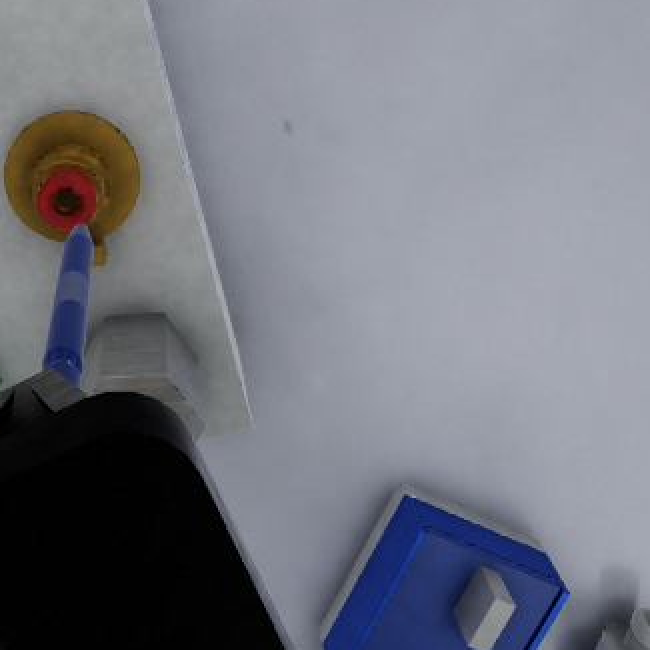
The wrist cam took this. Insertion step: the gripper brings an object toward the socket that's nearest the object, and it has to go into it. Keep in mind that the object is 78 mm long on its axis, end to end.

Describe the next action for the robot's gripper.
Move the object 0.56 cm to the left and 0.46 cm further from the camera. Then push it straight in.
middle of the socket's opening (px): x=65, y=203
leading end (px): x=81, y=228
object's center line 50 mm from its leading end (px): x=65, y=341
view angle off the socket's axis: 25 degrees
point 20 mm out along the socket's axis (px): x=58, y=235
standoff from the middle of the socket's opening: 2.28 cm
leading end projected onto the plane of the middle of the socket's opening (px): x=87, y=193
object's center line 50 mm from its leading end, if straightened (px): x=60, y=341
